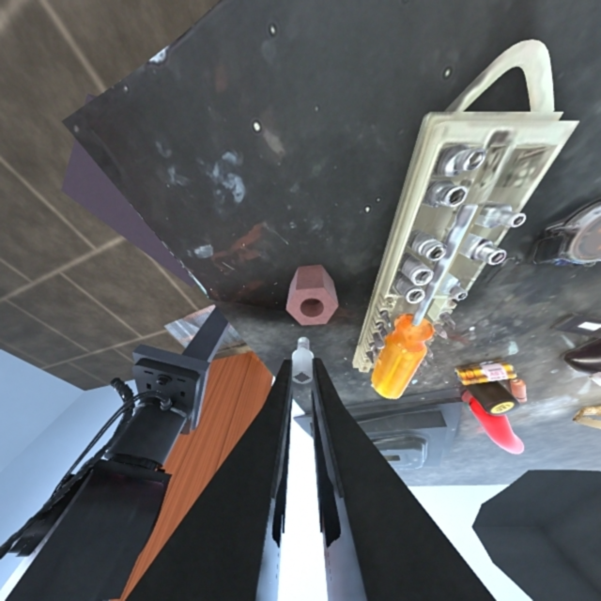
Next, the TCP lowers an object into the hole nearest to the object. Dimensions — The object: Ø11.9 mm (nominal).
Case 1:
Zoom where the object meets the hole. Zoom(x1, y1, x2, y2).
zoom(250, 290, 390, 430)
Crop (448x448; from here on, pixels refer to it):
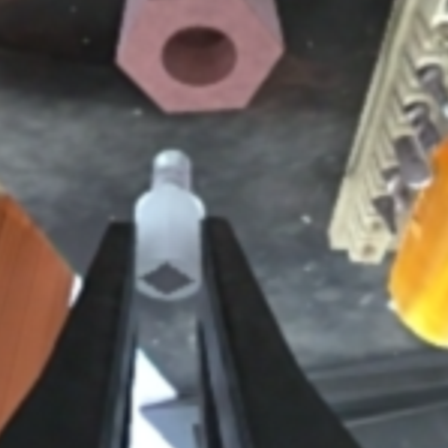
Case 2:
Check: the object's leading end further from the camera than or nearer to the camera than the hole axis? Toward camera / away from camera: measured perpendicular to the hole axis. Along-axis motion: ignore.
further
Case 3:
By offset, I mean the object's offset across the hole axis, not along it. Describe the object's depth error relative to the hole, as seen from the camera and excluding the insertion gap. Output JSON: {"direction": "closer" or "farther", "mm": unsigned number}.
{"direction": "farther", "mm": 6}
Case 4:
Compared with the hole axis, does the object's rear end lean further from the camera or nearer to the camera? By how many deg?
1° nearer
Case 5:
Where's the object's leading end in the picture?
(172, 162)
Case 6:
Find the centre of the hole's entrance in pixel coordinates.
(199, 57)
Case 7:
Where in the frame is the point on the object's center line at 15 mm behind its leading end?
(169, 227)
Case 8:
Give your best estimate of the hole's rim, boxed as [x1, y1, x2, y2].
[160, 25, 237, 86]
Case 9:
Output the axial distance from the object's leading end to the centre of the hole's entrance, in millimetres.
25
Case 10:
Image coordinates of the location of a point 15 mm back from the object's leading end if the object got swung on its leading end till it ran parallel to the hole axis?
(169, 228)
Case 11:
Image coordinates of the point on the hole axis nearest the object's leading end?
(200, 139)
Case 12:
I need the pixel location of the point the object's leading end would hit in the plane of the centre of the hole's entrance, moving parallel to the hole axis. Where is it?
(175, 78)
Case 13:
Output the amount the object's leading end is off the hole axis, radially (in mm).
8
